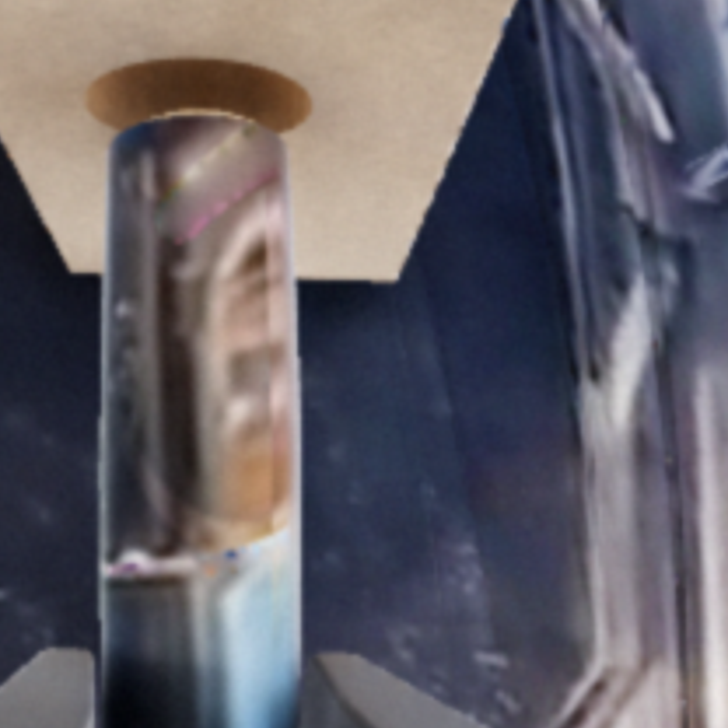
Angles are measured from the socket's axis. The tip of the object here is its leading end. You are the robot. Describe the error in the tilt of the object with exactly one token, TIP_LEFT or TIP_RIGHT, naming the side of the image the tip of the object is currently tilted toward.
TIP_LEFT
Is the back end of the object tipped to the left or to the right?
right
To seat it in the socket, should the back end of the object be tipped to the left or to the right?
left
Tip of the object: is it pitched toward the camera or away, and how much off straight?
Away, 6°
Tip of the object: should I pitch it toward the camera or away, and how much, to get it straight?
Toward, 6°
